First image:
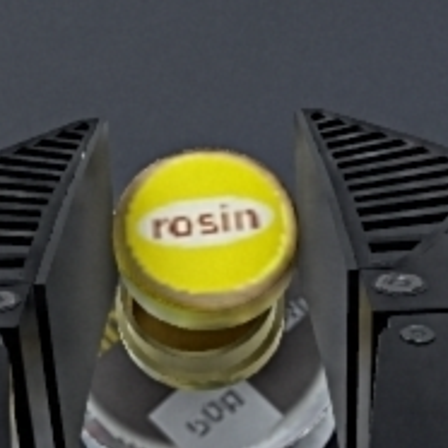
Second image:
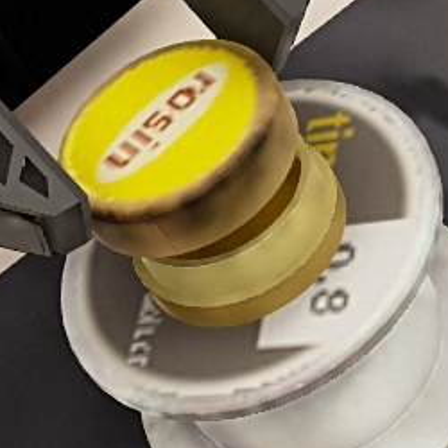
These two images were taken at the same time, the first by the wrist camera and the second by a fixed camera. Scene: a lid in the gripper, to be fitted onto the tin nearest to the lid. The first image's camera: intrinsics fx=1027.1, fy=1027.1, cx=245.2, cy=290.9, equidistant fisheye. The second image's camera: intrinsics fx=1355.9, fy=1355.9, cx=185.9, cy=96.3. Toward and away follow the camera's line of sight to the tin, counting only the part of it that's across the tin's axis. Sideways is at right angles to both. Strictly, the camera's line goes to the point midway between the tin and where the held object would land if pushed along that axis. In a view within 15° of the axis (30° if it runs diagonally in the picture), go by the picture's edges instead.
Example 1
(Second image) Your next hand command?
Shift the lid 1.4 mm to the right and 3.2 mm away from the viewer. Then slide it straight on.
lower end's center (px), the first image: (207, 247)
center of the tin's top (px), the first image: (197, 286)
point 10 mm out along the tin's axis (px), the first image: (193, 258)
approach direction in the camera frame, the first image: [0.02, 0.45, 0.89]
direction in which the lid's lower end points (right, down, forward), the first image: [0.00, 0.44, 0.90]
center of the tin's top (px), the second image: (214, 186)
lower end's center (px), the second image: (187, 162)
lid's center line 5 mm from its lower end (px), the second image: (171, 136)
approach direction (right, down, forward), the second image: [0.39, 0.68, 0.62]
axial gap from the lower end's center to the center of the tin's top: 8.7 mm
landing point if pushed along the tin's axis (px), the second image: (213, 205)
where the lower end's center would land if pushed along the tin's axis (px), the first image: (209, 271)
